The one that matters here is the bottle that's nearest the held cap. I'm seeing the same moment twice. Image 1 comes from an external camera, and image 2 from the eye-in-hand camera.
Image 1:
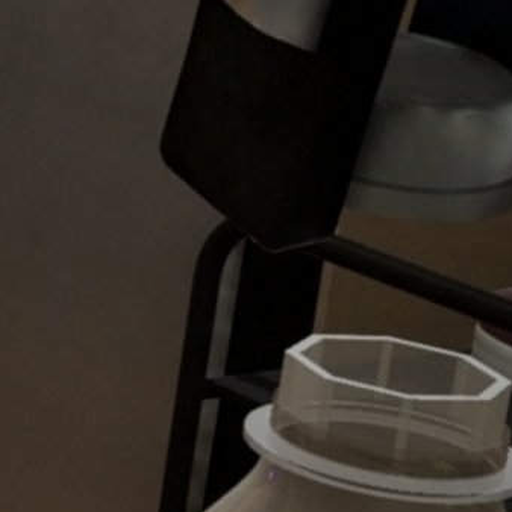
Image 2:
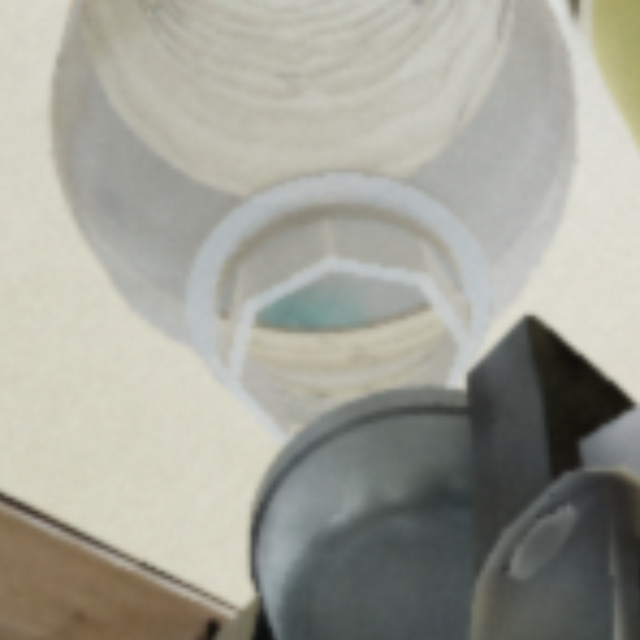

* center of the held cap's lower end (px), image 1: (388,166)
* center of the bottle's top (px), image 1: (398,365)
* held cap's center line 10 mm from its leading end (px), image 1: (403,81)
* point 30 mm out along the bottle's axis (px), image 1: (442,98)
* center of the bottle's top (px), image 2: (349,364)
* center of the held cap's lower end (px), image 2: (421,535)
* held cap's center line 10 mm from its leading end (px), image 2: (433,604)
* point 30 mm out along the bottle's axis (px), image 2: (378,586)
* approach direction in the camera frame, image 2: [-0.13, -0.65, 0.75]
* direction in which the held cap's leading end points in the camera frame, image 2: [-0.11, -0.51, 0.85]
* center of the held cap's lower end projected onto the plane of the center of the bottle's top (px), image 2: (396,388)
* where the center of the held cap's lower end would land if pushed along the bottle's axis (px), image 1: (358,351)
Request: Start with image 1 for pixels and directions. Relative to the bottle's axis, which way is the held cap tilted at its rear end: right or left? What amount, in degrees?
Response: right, 1°
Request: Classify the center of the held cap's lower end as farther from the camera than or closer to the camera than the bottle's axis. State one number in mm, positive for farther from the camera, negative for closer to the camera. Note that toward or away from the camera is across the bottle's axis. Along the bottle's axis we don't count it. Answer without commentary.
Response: +3.3
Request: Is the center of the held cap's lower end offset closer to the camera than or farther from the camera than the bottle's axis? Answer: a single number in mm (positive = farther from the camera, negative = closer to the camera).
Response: +3.3
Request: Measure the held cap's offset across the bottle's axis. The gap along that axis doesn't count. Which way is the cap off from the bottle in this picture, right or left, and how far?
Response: Left, 4.6 mm
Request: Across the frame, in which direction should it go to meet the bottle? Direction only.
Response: right
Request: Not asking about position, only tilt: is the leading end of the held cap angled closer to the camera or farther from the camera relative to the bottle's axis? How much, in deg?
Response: farther, 10°
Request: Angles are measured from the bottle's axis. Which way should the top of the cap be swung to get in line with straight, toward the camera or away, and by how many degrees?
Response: Away from the camera, 10°
